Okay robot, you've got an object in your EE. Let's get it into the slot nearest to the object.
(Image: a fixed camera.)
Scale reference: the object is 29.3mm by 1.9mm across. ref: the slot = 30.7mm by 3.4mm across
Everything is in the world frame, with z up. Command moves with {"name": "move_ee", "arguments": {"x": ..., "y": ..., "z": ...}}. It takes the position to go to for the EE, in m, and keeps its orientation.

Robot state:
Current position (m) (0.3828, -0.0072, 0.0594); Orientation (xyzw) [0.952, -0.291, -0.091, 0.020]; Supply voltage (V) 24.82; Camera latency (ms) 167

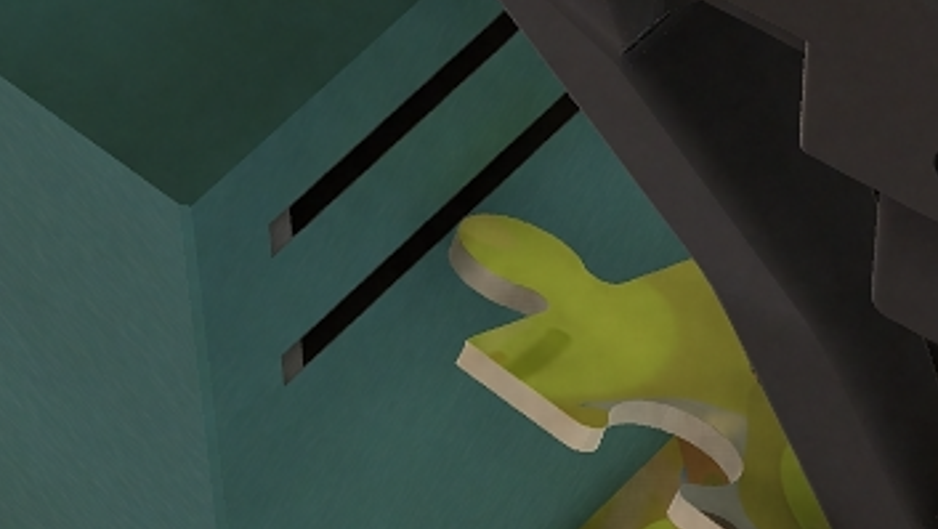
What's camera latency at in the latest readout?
167 ms
